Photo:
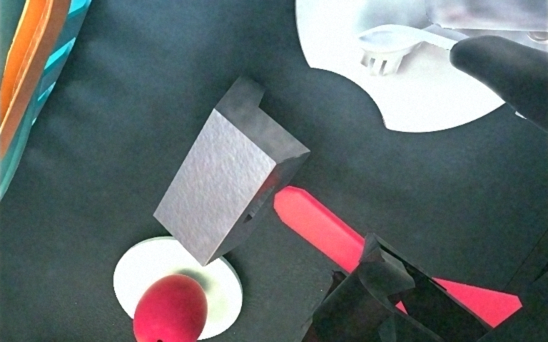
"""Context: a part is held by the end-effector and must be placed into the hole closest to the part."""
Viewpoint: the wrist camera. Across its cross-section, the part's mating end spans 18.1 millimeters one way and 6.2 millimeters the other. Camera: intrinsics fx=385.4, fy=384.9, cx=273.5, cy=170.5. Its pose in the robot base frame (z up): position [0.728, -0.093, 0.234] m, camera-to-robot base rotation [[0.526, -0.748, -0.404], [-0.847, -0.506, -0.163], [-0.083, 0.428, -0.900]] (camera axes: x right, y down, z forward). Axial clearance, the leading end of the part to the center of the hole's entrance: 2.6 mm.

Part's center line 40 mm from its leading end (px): [346, 251]
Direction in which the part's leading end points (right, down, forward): [-0.73, -0.62, 0.30]
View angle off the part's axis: 75°
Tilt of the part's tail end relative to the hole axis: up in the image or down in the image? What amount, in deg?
Up, 1°
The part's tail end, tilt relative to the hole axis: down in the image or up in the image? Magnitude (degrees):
Up, 1°
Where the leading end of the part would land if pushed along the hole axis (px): [274, 188]
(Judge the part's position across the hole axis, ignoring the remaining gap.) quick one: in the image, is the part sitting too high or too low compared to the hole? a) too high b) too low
a
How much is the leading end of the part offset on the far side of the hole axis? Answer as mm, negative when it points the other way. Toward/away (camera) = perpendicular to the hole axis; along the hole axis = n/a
2
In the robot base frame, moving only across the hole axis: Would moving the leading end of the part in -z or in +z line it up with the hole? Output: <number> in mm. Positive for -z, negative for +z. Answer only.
-6
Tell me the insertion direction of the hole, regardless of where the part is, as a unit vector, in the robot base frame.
[0.00, 0.90, -0.44]
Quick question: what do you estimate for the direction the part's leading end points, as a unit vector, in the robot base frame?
[-0.04, 0.88, -0.48]
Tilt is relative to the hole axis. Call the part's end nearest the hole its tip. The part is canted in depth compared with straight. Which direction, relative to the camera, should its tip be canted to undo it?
Toward the camera
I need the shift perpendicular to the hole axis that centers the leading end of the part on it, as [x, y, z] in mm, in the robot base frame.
[-8.1, 3.2, 6.5]
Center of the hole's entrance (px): [258, 205]
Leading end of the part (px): [278, 192]
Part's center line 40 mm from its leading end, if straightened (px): [345, 252]
